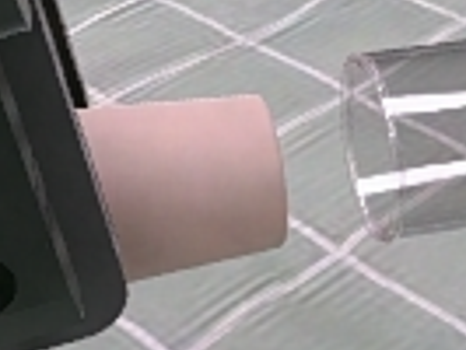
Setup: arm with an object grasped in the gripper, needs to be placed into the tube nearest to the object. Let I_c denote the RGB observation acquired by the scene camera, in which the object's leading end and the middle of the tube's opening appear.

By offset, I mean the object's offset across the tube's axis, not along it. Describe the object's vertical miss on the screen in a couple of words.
Too far down
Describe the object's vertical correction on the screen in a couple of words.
Move it up
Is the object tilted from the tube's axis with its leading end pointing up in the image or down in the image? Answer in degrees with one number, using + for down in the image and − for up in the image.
-0.7
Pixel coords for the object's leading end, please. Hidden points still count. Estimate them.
[271, 170]
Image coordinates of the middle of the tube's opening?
[364, 148]
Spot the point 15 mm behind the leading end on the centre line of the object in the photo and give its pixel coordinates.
[123, 193]
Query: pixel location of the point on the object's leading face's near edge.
[285, 168]
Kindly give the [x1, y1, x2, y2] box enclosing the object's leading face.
[255, 93, 290, 247]
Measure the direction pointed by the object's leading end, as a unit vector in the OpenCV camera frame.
[0.98, -0.14, 0.12]
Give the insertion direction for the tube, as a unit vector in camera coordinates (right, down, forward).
[0.98, -0.12, 0.13]
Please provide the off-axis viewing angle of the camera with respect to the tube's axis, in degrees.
75.9 deg
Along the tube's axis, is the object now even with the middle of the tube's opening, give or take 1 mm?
No
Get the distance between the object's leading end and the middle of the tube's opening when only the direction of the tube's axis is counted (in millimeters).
10.2 mm
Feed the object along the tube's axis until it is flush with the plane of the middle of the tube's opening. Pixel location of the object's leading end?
[370, 156]
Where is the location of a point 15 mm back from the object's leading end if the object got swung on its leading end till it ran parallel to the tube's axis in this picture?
[123, 191]
